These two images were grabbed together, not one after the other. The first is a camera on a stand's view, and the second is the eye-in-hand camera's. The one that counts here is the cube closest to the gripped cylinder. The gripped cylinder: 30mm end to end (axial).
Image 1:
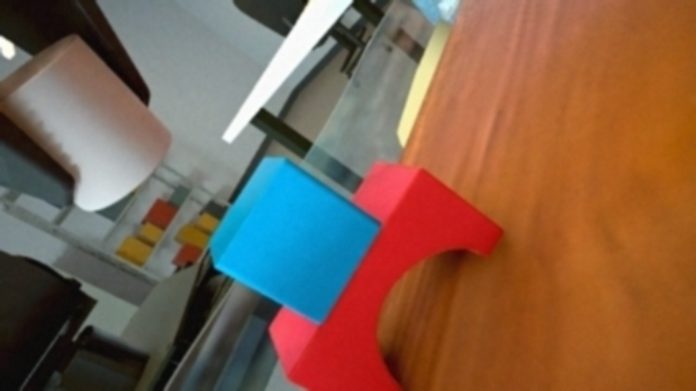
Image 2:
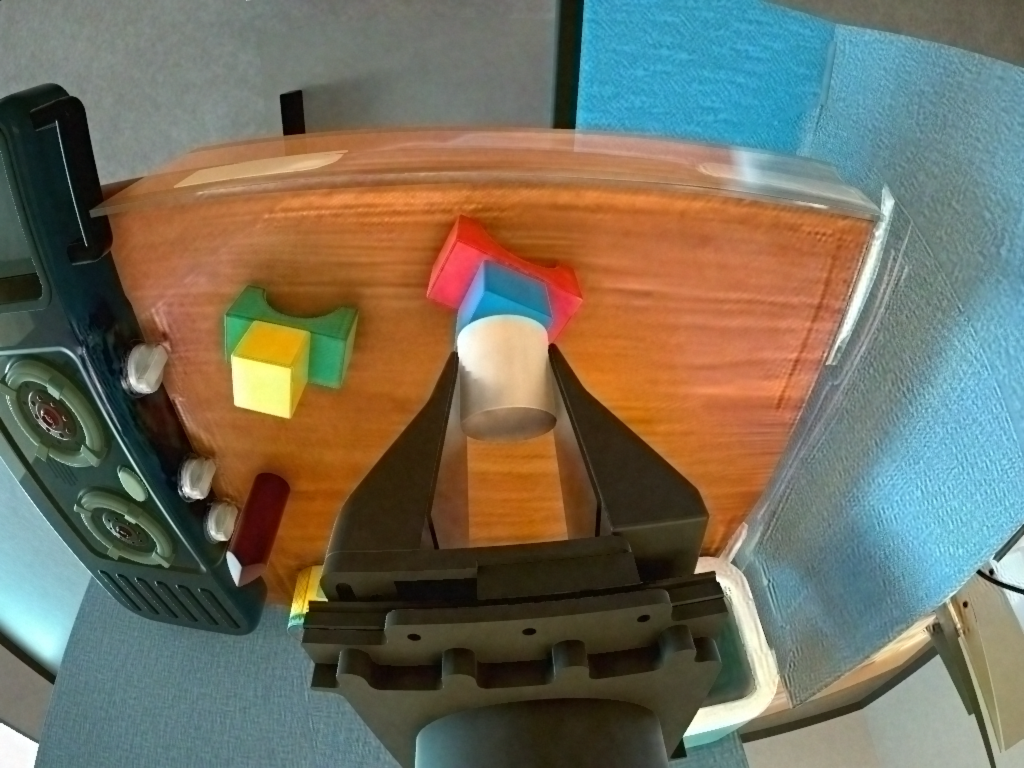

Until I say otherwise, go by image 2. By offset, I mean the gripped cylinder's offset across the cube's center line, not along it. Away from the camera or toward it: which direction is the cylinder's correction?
Away from the camera.
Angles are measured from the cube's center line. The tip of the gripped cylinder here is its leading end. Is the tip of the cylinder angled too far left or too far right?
Too far left
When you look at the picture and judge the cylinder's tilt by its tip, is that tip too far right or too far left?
The tip is too far left.
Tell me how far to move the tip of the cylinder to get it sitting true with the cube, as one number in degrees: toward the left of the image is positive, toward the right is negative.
-2°
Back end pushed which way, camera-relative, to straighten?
Toward the camera.
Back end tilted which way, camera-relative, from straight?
Away from the camera.
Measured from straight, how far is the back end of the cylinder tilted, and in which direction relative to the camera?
26°, away from the camera
